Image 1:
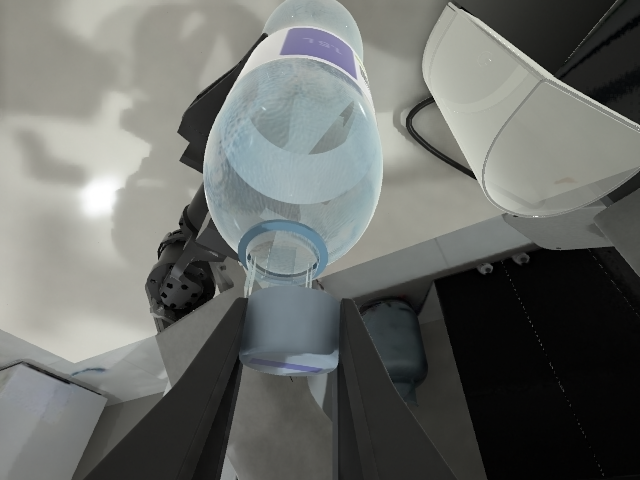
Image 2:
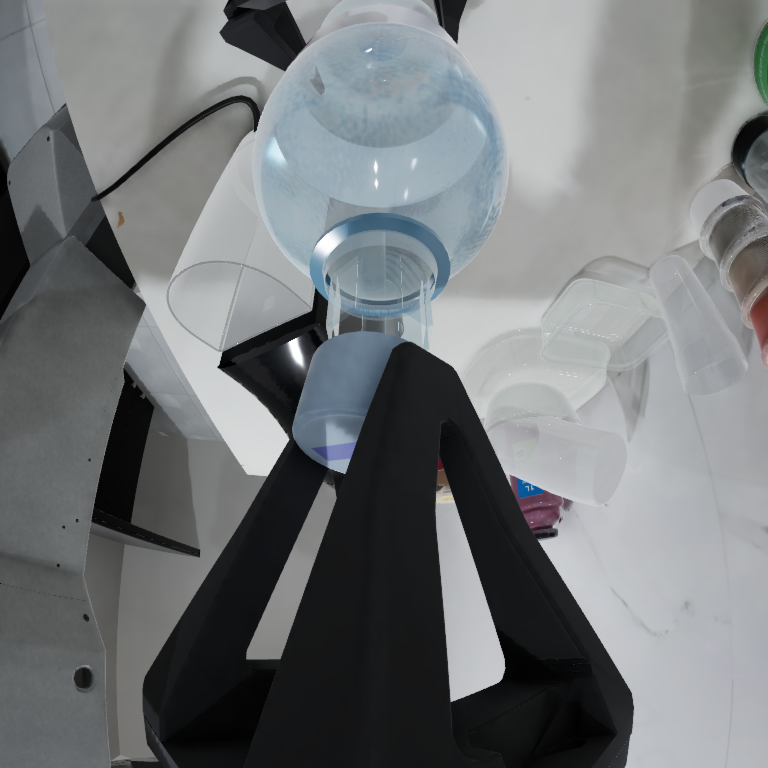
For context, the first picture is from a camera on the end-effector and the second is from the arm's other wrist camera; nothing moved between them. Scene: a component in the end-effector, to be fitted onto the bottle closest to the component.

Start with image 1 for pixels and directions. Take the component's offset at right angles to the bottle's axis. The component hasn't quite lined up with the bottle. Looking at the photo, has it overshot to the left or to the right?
It has overshot to the right.

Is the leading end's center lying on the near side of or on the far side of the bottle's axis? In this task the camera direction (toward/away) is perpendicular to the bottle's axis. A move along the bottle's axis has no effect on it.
near side

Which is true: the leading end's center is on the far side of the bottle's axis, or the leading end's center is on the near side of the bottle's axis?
near side

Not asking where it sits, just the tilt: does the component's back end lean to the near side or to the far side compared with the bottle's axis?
far side

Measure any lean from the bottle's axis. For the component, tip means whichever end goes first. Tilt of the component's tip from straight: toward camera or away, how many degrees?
Toward, 12°
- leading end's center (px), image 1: [293, 306]
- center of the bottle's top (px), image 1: [277, 298]
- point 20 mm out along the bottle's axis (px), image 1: [269, 356]
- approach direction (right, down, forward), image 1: [0.03, -0.69, 0.72]
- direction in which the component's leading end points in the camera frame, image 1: [0.04, -0.83, 0.56]
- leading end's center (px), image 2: [376, 379]
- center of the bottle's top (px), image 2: [379, 337]
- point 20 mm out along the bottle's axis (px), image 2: [379, 428]
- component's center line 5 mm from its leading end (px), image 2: [372, 398]
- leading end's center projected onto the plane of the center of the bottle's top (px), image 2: [376, 356]
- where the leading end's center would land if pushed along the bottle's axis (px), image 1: [295, 291]
